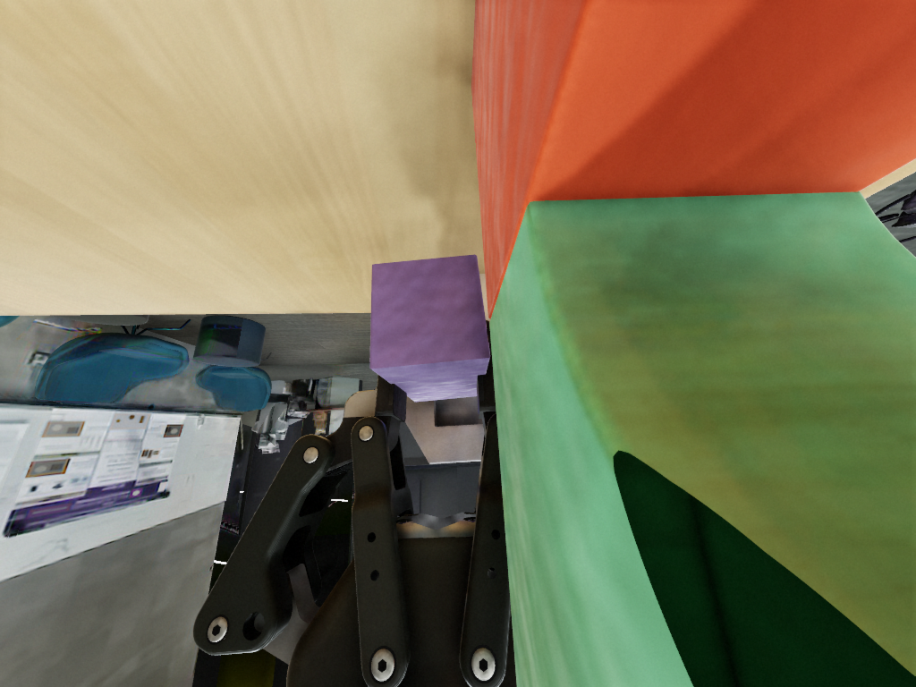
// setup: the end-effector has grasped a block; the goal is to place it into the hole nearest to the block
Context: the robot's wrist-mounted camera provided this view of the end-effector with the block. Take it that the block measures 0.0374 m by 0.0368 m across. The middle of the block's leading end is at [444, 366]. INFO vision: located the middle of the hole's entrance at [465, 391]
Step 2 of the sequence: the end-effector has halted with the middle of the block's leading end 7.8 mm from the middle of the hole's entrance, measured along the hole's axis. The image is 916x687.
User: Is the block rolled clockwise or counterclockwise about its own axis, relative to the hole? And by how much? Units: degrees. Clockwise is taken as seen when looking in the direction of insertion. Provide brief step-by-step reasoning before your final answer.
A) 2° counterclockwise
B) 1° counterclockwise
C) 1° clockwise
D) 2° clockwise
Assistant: Across its leading end, its midline runs from [413, 369] to [476, 363]
Matched to the hole, that would run from [413, 368] to [476, 364]
So it's rolled about 2° counterclockwise
Final answer: A
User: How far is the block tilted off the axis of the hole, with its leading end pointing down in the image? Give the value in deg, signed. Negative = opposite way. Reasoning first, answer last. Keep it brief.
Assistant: Leading end at [444, 366]
50 mm back along its center line: [435, 334]
If it were straight, that would be at [439, 341]
The difference has a component of 6.9 px up in the image
At about 2.36 px/mm, that's 6.9 / 2.36 = 2.9 mm
Its tail end leans asin(2.9 / 50) = 3° that way, so its leading end points down in the image
Final answer: 3
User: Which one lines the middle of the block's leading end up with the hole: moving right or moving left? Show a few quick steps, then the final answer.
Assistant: Leading end at [444, 366], hole at [465, 391]
Gap along the axis ≈ 7.8 mm
Pushed straight in, it lands at [445, 368]
Its miss has a component of 20.1 px left
Scale that way ≈ 1.68 px/mm
Offset = 20.1 / 1.68 = 12.0 mm
Final answer: Right
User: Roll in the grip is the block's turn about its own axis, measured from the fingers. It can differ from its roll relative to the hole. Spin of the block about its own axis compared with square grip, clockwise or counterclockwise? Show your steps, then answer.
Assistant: Across its leading end, its midline runs from [413, 369] to [476, 363]
Square in the fingers, that would run from [413, 367] to [476, 365]
So it's rolled about 3° counterclockwise
Final answer: Counterclockwise
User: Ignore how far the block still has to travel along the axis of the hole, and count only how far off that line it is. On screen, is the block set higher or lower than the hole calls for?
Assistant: higher
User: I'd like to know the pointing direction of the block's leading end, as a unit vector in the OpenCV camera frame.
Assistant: [0.03, 0.33, 0.94]
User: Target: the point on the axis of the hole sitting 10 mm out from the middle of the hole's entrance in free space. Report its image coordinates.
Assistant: [466, 389]
